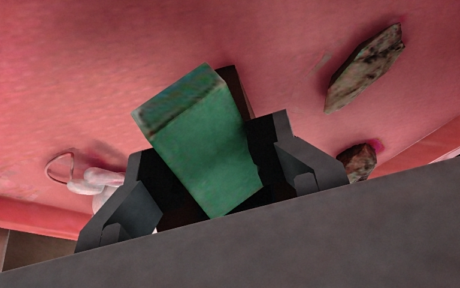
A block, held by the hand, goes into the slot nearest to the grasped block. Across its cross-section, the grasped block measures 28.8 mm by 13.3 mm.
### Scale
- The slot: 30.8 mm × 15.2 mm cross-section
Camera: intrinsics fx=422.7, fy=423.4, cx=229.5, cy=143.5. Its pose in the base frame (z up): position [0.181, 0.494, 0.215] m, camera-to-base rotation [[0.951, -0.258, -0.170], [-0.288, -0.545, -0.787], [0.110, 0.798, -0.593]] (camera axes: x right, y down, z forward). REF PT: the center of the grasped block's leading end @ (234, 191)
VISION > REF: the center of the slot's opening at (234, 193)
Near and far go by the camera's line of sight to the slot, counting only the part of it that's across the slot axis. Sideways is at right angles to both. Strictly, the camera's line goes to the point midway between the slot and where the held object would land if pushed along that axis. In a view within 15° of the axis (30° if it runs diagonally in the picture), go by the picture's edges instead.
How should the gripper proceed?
Twist the block 27° clockwise, as seen from its tail end. Then push it straight in.
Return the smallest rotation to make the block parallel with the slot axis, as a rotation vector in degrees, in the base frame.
[0, 0, 0]
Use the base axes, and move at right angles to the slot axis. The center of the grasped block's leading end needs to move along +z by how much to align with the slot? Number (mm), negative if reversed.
0.0
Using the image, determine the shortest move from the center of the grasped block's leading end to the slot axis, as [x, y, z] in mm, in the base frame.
[-0.3, 0.0, 0.0]
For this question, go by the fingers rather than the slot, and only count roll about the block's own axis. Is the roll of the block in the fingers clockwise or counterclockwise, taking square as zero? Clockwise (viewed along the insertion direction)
counterclockwise
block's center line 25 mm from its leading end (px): (215, 160)
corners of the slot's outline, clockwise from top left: (199, 185), (267, 169), (272, 201), (200, 217)
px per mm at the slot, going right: 2.4
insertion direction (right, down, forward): [0.29, 0.55, 0.79]
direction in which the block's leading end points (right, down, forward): [0.29, 0.55, 0.79]
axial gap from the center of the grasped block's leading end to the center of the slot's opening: 1.1 mm
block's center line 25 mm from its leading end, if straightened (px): (215, 160)
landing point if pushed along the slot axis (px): (235, 192)
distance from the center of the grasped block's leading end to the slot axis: 0.3 mm
